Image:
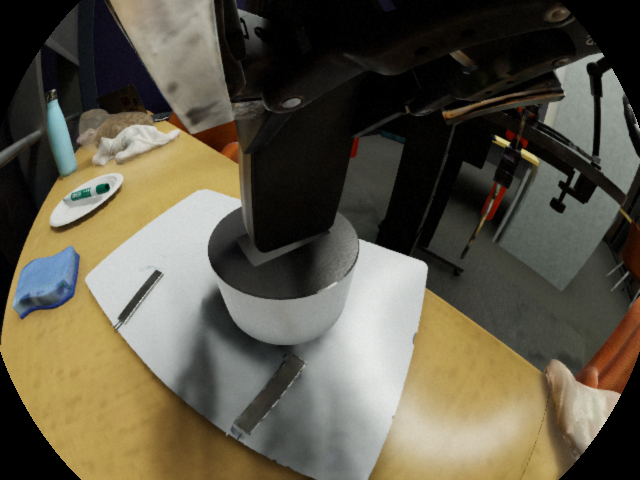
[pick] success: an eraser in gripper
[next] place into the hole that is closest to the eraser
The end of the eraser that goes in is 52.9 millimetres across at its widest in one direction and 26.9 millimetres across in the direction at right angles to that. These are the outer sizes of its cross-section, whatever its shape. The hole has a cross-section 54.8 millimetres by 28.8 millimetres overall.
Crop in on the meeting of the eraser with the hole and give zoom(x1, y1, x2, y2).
zoom(160, 40, 500, 380)
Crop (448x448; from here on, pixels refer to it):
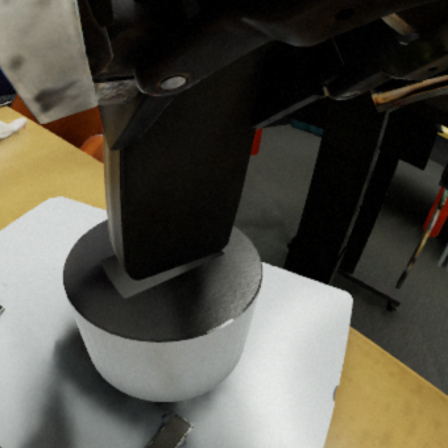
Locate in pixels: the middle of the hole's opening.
(162, 257)
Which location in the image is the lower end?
(168, 248)
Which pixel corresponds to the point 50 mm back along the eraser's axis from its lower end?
(176, 151)
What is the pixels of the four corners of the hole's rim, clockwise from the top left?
(97, 261), (191, 225), (226, 253), (124, 299)
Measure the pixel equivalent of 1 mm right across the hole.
2.1
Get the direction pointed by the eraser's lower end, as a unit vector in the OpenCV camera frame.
[-0.14, 0.71, 0.69]
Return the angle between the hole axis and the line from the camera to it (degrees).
50°
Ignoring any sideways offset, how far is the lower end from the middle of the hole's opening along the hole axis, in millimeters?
2.0 mm
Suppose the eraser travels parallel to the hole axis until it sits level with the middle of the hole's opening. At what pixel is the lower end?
(168, 252)
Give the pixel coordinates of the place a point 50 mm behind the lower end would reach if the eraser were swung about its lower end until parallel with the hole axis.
(168, 147)
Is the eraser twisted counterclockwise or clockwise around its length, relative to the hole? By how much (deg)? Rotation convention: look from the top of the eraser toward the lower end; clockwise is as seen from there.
Clockwise, 4°
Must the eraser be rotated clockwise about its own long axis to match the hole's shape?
No
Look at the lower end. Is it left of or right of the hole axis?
Right
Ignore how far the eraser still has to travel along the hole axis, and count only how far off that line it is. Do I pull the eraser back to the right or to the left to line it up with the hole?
left
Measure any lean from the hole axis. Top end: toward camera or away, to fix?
away
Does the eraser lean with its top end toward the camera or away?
toward
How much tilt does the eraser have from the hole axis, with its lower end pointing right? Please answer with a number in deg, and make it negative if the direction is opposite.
-3
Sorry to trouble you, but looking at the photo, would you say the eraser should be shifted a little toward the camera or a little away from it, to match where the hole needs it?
toward
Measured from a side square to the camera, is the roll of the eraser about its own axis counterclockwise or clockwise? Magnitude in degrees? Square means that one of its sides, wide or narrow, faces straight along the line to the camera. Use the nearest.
Counterclockwise, 31°
